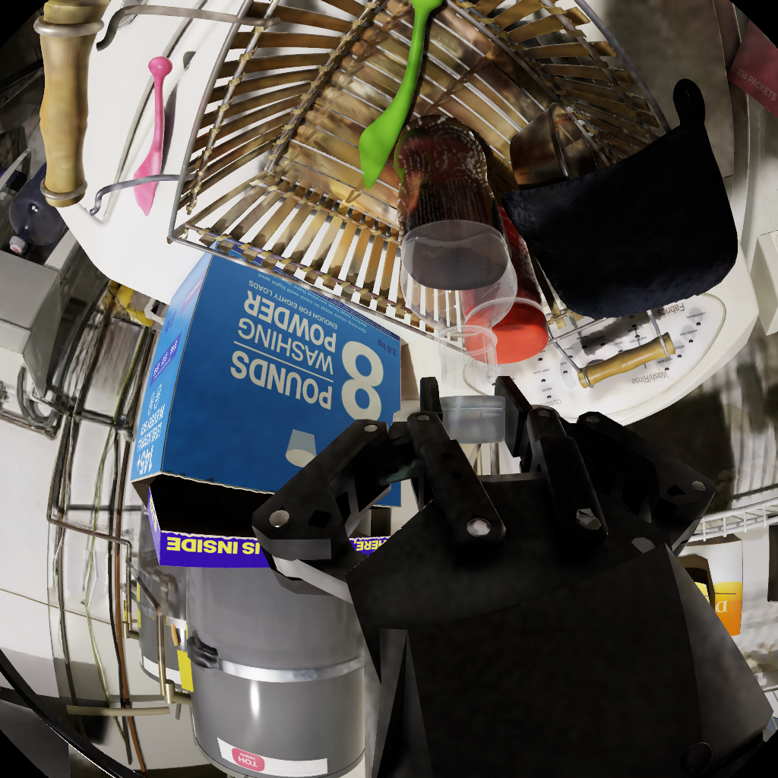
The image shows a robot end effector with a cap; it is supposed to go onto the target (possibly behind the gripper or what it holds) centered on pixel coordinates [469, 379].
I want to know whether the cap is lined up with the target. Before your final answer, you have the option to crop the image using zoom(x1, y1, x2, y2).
zoom(400, 340, 530, 470)
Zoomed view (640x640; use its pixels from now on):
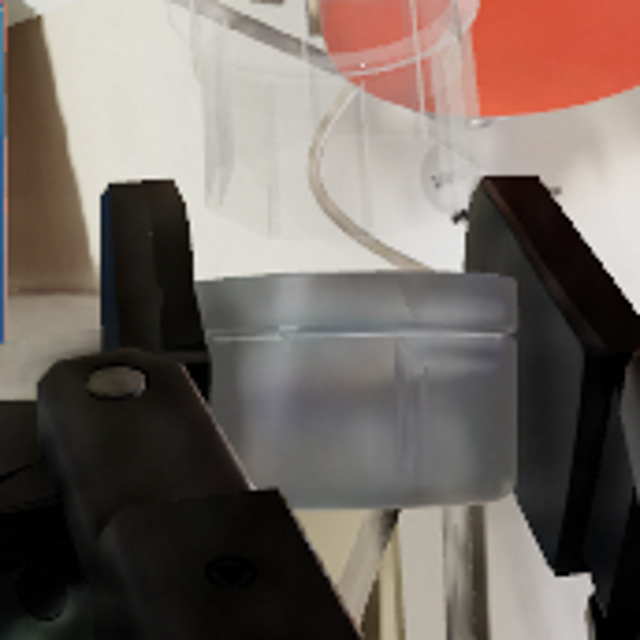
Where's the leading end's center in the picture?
[345, 284]
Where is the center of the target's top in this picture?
[342, 191]
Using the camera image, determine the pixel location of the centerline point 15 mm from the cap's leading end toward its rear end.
[348, 452]
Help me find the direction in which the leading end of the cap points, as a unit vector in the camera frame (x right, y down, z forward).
[0.00, -0.99, 0.11]
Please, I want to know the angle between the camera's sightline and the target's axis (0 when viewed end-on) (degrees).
67°
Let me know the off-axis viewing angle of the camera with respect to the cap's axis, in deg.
86°
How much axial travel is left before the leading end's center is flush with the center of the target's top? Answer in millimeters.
10 mm
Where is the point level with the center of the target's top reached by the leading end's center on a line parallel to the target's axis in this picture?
[339, 184]
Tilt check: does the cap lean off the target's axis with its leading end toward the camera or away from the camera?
toward
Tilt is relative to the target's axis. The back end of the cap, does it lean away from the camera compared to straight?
Yes
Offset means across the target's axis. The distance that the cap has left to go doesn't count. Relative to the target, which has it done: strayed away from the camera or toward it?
toward
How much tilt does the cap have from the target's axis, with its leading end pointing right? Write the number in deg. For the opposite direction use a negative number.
2
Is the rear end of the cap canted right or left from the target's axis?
left
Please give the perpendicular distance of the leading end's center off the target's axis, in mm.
2 mm
